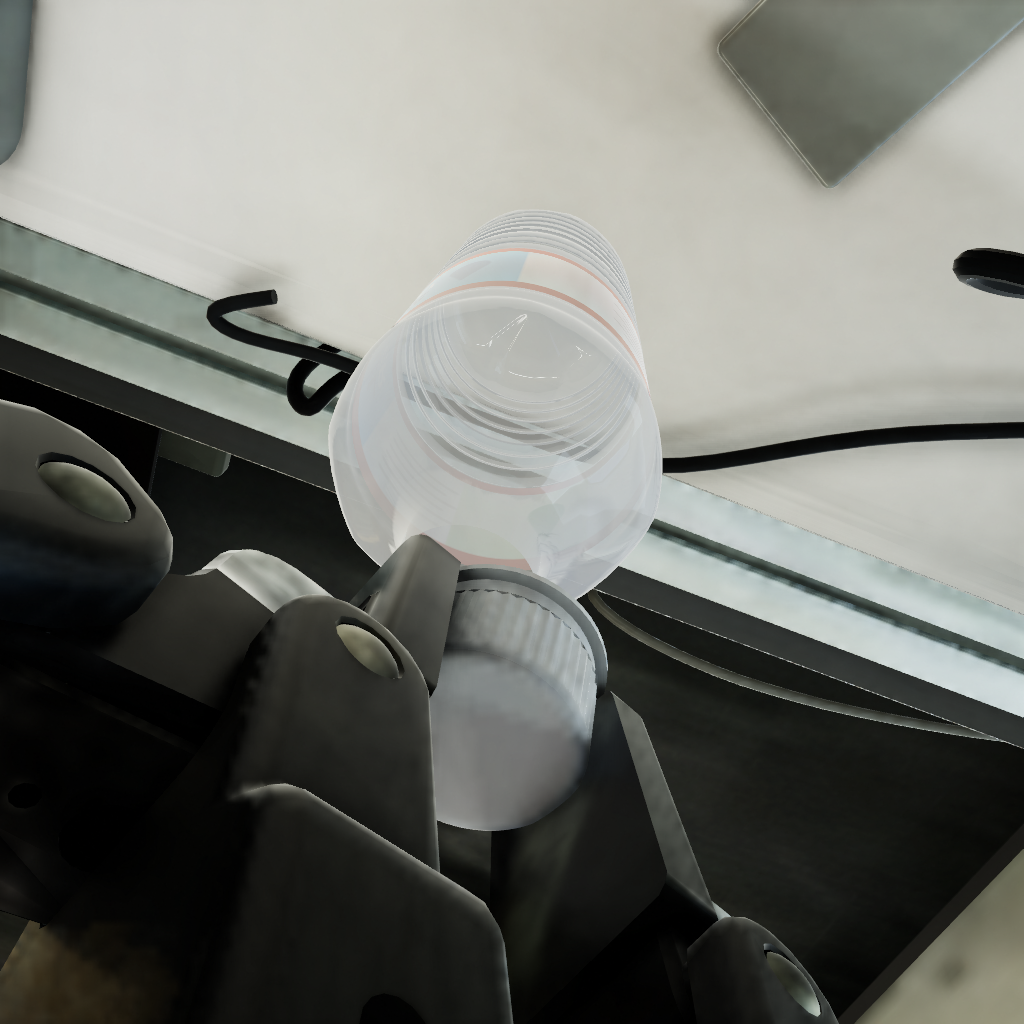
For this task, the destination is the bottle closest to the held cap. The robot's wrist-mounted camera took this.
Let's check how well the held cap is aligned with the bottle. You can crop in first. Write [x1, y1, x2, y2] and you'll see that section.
[290, 330, 830, 870]
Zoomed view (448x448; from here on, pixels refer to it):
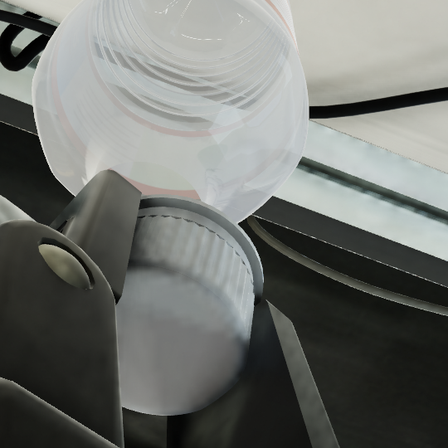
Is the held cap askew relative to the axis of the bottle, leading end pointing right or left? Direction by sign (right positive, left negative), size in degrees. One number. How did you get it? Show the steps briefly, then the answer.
Leading end at (172, 272)
10 mm back along its center line: (159, 314)
If it were straight, that would be at (164, 317)
The difference has a component of 6.3 px left
At about 7.24 px/mm, that's 6.3 / 7.24 = 0.9 mm
Its back end leans asin(0.9 / 10) = 5° that way, so its leading end points right
Final answer: 5
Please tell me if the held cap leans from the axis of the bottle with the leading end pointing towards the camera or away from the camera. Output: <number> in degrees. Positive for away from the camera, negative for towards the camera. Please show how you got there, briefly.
Leading end at (172, 272)
10 mm back along its center line: (159, 314)
If it were straight, that would be at (164, 317)
The difference has a component of 1.0 px towards the camera
At about 5.62 px/mm, that's 1.0 / 5.62 = 0.2 mm
Its back end leans asin(0.2 / 10) = 1° that way, so its leading end points away from the camera
Final answer: 1
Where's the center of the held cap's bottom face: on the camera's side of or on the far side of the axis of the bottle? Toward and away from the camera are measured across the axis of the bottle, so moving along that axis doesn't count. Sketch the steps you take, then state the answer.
Leading end at (172, 272), bottle at (151, 183)
Gap along the axis ≈ 32.1 mm
Pushed straight on, it lands at (189, 171)
Its miss has a component of 19.7 px towards the camera
Scale that way ≈ 4.46 px/mm
Offset = 19.7 / 4.46 = 4.4 mm
Final answer: Camera's side
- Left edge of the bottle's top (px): (92, 170)
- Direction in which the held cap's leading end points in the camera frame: [0.17, -0.42, 0.89]
